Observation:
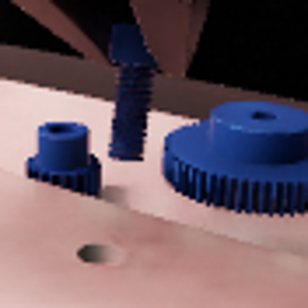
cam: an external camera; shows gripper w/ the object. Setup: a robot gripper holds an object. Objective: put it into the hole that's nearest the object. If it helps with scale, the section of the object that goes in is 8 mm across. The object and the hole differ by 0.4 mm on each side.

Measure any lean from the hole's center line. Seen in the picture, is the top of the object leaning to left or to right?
right
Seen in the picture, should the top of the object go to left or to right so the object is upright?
left
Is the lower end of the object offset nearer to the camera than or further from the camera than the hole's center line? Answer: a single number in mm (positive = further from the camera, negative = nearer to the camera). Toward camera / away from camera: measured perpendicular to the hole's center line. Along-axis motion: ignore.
11.5
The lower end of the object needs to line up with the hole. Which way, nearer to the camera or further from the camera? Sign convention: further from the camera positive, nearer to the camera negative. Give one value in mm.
-11.5
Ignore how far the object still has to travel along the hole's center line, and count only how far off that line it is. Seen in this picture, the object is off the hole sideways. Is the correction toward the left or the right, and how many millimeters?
Toward the left, 5.2 mm
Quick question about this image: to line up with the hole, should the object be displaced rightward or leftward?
It should be displaced leftward.
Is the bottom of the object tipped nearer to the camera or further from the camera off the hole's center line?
Nearer
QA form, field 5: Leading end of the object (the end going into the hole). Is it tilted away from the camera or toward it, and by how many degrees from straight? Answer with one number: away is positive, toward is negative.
-12.3°
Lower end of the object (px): (125, 158)
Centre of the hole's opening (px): (99, 253)
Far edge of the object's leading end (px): (124, 155)
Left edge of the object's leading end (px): (105, 156)
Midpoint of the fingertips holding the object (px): (142, 60)
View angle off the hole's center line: 61.3°
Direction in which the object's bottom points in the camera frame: [-0.14, 0.98, 0.10]
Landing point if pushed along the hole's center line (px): (123, 228)
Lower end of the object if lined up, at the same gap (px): (99, 179)
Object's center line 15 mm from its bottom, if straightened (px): (127, 90)
